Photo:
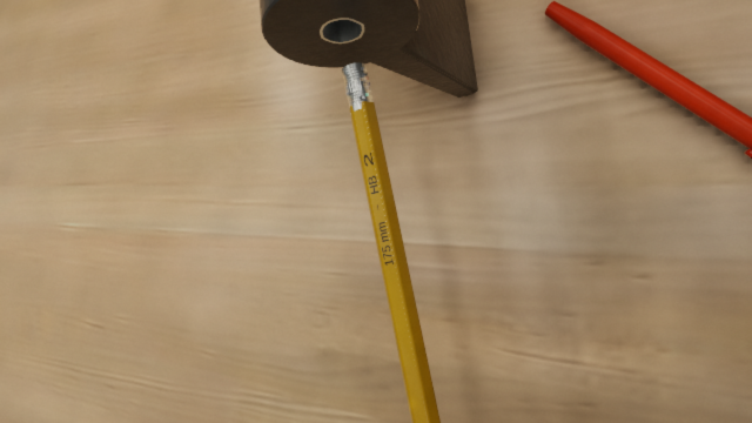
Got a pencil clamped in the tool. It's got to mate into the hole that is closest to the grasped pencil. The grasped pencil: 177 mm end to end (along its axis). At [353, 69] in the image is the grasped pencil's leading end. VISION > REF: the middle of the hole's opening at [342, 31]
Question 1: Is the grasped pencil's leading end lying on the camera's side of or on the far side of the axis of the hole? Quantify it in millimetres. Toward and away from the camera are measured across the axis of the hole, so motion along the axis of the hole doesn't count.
Far side, 5 mm
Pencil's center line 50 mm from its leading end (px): [386, 230]
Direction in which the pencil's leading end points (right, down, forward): [-0.20, -0.97, 0.13]
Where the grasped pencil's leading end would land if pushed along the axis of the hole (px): [350, 40]
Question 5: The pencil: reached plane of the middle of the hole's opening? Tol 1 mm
No
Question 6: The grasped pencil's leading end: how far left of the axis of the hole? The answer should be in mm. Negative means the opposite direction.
-2
